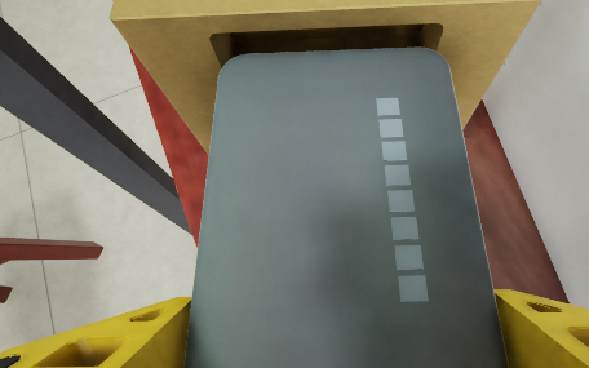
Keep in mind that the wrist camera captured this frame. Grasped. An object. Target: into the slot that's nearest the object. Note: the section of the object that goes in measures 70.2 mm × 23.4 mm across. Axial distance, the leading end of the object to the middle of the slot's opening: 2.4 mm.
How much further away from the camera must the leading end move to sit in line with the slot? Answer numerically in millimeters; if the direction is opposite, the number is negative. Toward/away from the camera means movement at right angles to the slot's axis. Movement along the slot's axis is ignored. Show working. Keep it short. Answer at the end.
Leading end at (332,71), slot at (326,56)
Gap along the axis ≈ 2.4 mm
Pushed straight in, it lands at (332,65)
Its miss has a component of 9.6 px away from the camera
Scale that way ≈ 2.05 px/mm
Offset = 9.6 / 2.05 = 4.7 mm
So: -4.7
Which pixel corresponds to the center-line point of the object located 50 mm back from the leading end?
(337,214)
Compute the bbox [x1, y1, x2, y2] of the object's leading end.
[231, 43, 434, 94]
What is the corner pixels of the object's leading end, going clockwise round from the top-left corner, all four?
(231,51), (434,43), (419,88), (247,94)
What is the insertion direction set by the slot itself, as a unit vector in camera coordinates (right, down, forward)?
[-0.02, -0.92, 0.40]
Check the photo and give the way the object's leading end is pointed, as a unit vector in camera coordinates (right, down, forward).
[-0.02, -0.91, 0.40]
